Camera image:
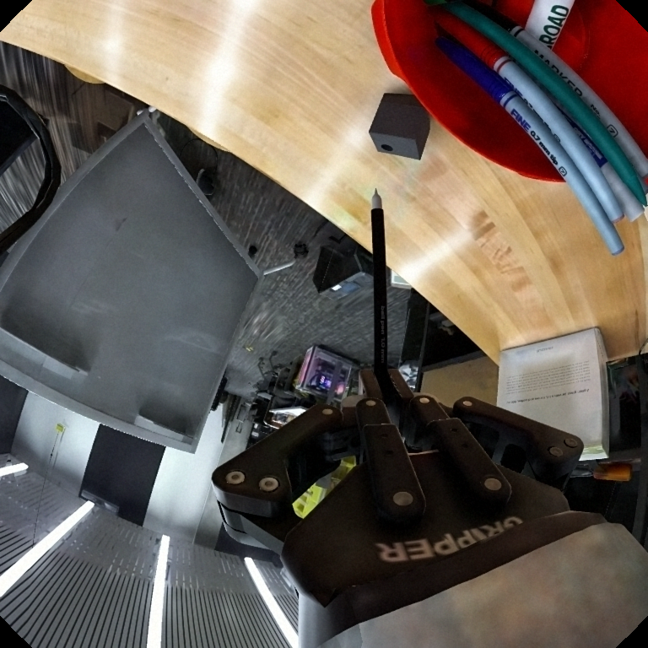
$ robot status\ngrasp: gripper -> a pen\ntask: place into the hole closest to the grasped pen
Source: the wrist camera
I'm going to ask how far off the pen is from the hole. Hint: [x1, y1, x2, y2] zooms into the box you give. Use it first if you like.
[310, 110, 440, 240]
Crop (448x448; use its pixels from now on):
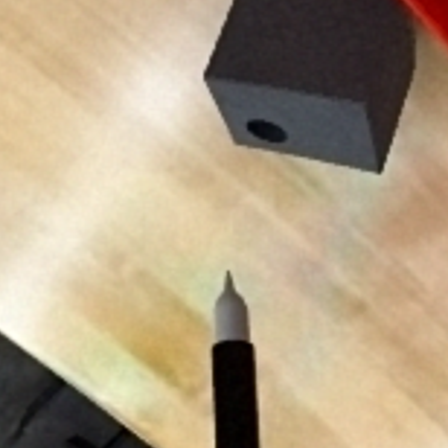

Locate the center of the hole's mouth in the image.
(266, 131)

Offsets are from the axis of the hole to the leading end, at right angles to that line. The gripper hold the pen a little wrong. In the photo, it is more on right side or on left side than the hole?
Right side

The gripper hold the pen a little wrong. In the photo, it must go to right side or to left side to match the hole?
Left side

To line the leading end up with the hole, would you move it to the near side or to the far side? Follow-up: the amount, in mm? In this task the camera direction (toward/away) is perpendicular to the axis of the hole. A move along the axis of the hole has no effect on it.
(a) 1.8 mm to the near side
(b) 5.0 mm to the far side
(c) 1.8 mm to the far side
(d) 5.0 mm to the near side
b

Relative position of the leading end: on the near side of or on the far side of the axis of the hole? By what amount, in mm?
near side, 5.0 mm

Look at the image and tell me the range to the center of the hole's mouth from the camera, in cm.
20.2 cm

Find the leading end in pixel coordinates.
(228, 271)

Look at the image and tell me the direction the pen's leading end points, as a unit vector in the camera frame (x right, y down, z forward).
[0.00, -1.00, 0.05]

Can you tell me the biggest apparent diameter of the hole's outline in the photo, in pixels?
44 px

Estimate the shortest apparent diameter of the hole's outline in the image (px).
19 px

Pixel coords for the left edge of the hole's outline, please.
(245, 124)

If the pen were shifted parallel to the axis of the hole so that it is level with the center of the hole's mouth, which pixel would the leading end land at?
(281, 123)

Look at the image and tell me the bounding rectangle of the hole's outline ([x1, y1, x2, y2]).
[245, 119, 287, 142]

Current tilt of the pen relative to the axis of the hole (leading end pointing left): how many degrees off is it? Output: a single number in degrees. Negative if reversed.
19.8

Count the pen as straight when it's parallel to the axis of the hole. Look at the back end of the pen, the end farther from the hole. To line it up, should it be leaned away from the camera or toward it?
Away

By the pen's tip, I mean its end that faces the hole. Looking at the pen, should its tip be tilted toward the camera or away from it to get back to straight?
toward
